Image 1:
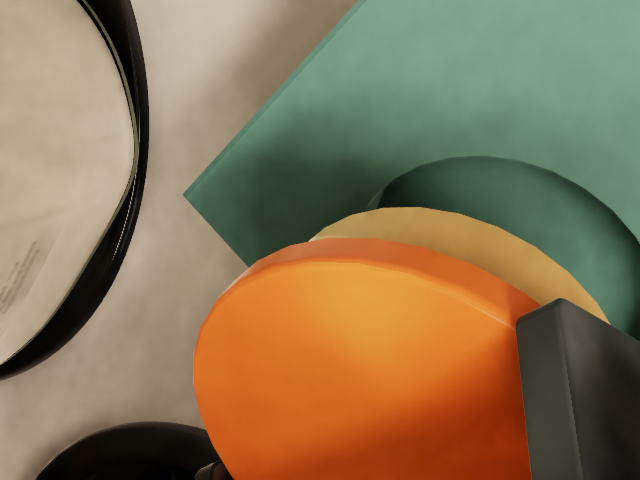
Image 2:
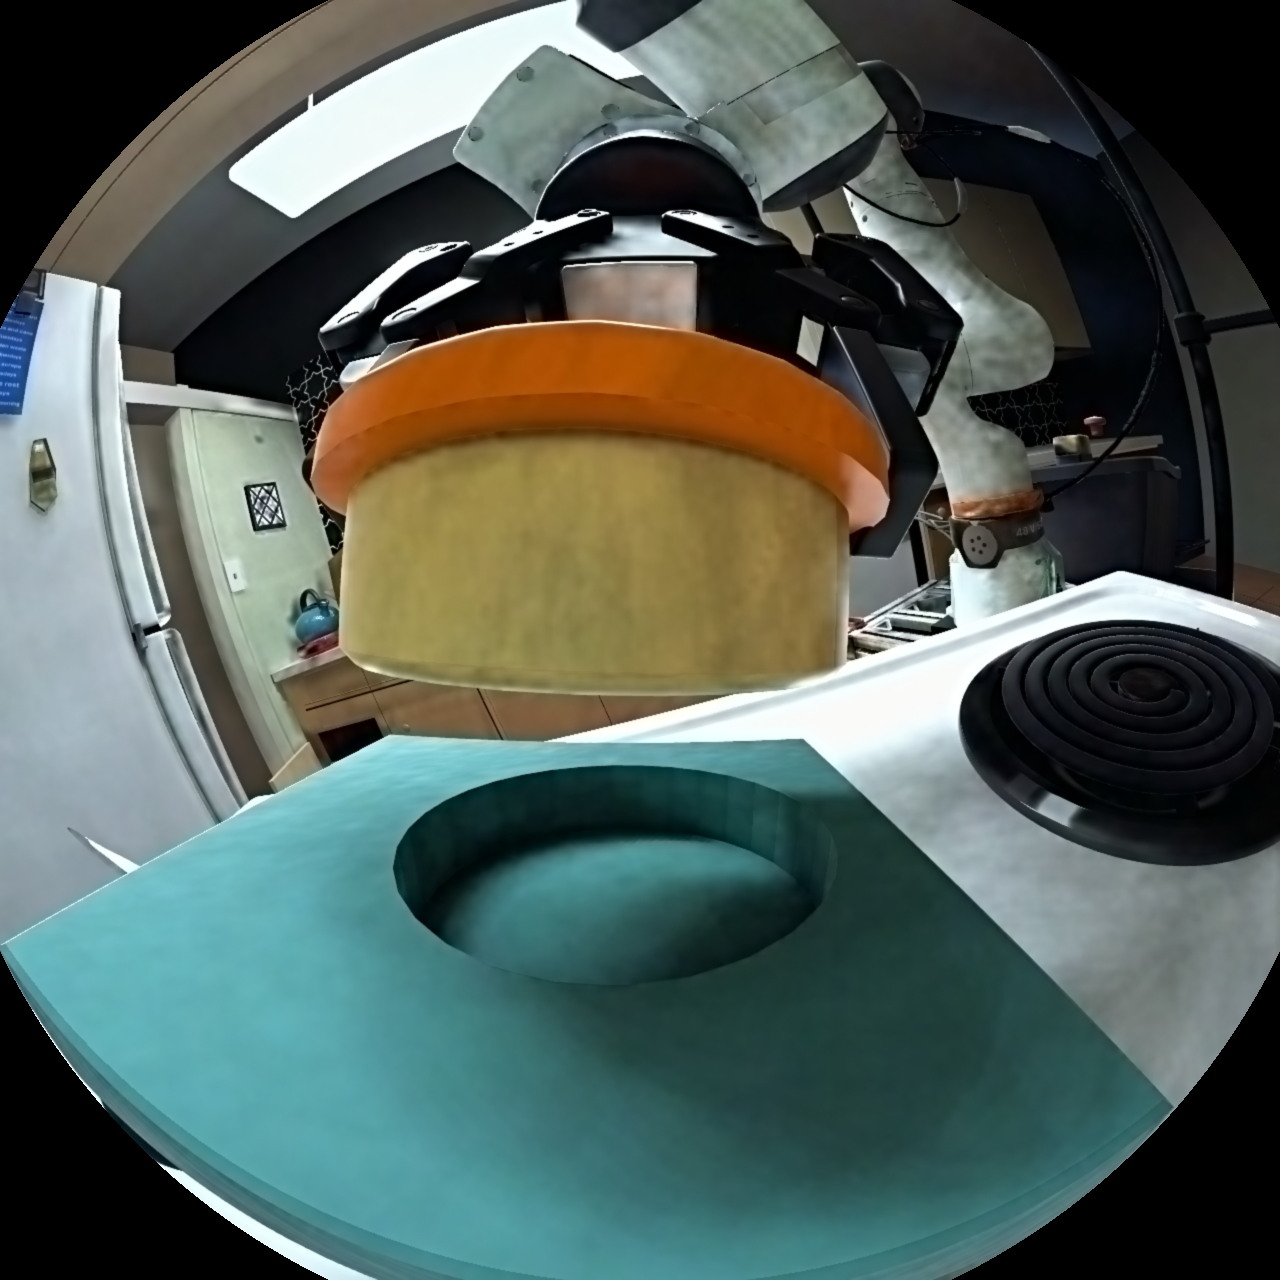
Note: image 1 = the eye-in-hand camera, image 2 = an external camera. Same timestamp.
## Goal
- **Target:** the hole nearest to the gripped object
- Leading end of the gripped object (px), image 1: (441, 359)
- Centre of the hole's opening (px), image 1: (489, 304)
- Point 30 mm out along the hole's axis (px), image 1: (448, 384)
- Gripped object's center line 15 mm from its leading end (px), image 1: (414, 411)
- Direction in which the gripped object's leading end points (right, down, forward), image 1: [0.44, -0.50, 0.75]
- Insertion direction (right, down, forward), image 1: [0.44, -0.45, 0.78]
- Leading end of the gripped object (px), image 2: (592, 661)
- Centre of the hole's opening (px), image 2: (614, 834)
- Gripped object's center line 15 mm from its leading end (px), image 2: (596, 555)
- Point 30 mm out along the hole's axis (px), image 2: (609, 651)
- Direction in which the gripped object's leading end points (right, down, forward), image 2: [-0.04, 1.00, 0.03]
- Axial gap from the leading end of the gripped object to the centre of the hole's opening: 0.0290 m
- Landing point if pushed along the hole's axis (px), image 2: (599, 847)
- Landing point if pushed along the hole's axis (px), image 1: (482, 284)
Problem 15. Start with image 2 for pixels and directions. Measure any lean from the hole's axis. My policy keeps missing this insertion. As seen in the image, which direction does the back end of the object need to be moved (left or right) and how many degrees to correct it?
Left, 3 degrees
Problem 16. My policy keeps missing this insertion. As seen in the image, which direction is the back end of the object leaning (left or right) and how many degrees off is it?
Right, 3 degrees
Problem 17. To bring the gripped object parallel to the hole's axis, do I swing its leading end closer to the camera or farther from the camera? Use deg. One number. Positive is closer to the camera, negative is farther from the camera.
-2
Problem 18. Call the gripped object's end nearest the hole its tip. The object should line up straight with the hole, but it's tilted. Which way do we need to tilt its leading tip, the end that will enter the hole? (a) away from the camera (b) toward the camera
a
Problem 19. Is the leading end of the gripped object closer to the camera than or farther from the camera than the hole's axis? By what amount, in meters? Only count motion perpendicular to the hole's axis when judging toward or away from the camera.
0.0045 m closer
